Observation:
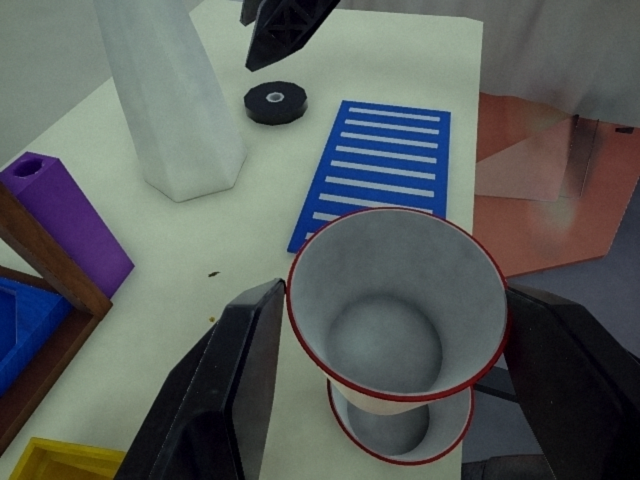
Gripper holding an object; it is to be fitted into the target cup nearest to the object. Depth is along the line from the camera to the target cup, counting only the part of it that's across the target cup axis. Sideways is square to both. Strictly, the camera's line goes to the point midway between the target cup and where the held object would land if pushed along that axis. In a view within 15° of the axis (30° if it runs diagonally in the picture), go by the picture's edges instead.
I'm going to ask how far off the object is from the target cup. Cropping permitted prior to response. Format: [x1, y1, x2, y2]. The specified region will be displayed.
[190, 190, 480, 480]
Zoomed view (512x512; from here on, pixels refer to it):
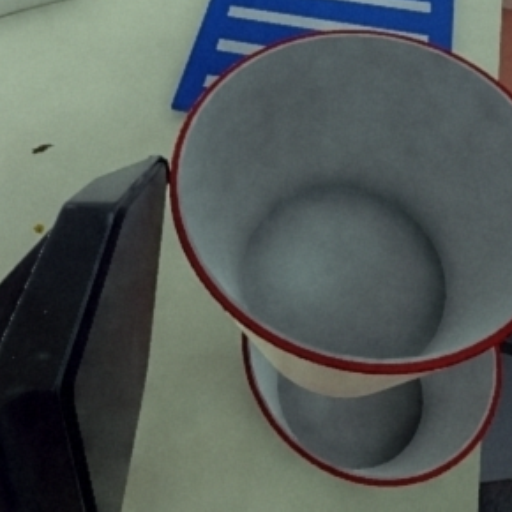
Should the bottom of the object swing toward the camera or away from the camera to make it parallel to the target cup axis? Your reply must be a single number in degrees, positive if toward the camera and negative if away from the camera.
1
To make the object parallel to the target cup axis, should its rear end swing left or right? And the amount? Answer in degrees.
right, 1 degree
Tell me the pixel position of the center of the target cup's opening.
(369, 339)
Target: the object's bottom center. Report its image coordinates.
(336, 302)
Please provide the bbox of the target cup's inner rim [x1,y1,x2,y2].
[250, 230, 490, 476]
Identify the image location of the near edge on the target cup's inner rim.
(329, 463)
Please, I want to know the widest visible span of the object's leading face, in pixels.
187 px
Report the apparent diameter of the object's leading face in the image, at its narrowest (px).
172 px
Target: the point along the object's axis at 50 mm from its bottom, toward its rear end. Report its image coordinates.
(362, 170)
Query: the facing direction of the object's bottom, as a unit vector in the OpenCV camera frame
[0.06, 0.62, 0.78]
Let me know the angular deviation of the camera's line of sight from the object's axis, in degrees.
21 degrees
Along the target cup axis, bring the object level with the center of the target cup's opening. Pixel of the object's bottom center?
(330, 327)
